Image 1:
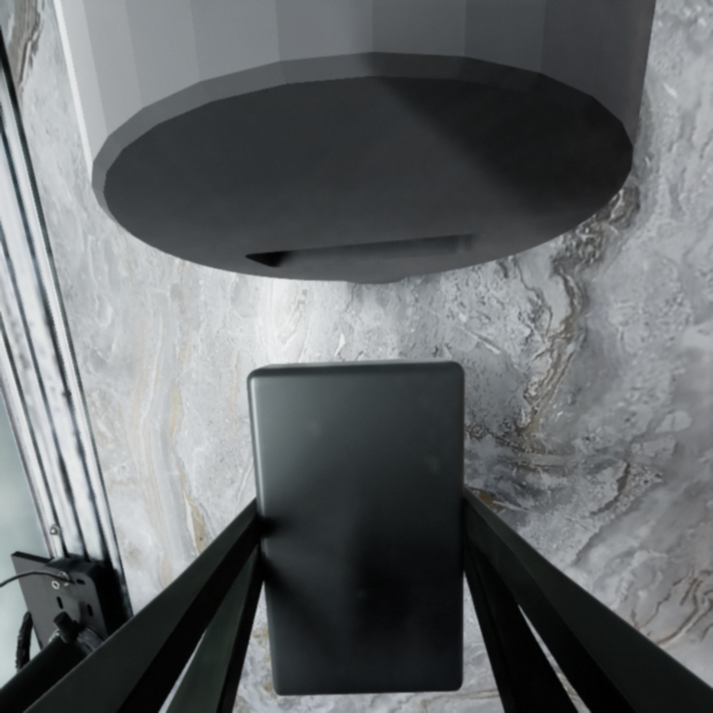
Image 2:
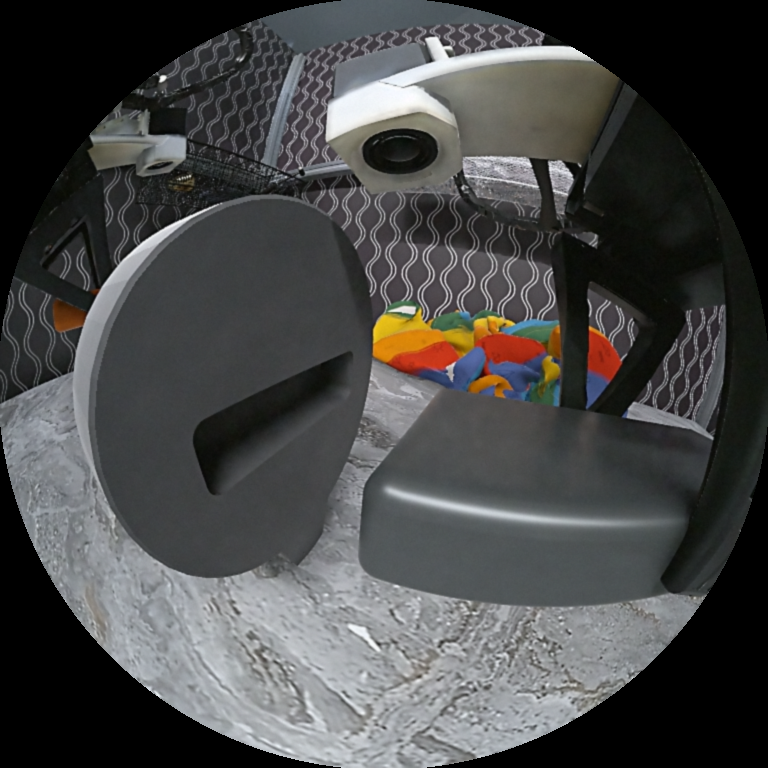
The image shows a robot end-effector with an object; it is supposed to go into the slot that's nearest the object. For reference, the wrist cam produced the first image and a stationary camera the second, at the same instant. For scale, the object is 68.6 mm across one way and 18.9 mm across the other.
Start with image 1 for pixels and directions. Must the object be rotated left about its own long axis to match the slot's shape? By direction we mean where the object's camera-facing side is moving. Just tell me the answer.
yes

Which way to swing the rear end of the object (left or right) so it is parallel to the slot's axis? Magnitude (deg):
0 degrees

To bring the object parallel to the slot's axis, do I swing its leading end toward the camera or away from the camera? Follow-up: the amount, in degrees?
toward, 4 degrees

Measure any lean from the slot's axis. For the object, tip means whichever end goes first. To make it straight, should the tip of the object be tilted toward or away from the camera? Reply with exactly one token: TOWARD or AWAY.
TOWARD

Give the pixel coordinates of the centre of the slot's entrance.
(358, 253)

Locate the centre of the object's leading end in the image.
(355, 362)

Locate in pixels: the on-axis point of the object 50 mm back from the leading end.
(360, 500)

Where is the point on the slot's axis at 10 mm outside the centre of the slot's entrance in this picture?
(359, 286)

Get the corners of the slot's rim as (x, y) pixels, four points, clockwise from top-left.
(238, 255), (490, 231), (467, 252), (273, 268)

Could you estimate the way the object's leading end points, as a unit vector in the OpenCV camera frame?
[-0.04, -0.99, -0.10]

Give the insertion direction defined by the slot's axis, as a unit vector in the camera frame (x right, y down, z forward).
[-0.03, -0.99, -0.17]

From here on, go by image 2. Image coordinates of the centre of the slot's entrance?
(297, 406)

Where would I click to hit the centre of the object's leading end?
(412, 444)

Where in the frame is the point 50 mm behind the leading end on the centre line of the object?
(605, 474)

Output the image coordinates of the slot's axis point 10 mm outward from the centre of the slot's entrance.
(326, 415)

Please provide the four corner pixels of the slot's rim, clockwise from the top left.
(188, 427), (353, 348), (350, 395), (212, 502)

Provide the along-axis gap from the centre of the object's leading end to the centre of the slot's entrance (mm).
34.7 mm

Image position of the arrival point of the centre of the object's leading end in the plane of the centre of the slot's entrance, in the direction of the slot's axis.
(293, 407)

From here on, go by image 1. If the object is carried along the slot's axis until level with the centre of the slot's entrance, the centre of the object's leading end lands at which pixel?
(351, 254)
